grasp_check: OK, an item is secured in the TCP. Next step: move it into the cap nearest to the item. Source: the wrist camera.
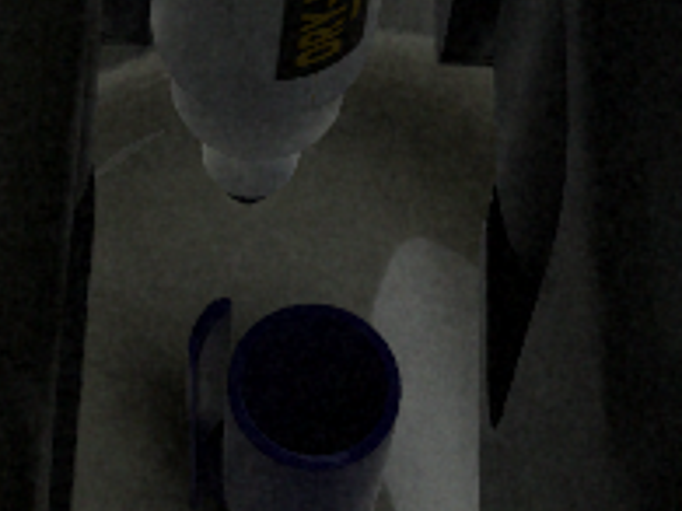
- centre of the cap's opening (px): (314, 383)
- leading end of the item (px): (246, 195)
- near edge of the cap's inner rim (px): (307, 455)
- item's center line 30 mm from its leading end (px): (264, 8)
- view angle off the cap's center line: 23°
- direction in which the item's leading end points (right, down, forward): [-0.04, 0.58, 0.81]
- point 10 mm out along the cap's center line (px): (321, 336)
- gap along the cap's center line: 33.5 mm
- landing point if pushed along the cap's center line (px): (232, 372)
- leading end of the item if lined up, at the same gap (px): (340, 207)
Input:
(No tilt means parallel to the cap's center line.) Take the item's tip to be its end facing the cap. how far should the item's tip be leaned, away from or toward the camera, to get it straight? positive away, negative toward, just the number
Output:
-3°
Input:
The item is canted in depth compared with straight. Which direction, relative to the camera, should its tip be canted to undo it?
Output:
Toward the camera
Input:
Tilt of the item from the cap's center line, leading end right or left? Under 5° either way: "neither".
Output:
neither
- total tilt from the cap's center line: 3°
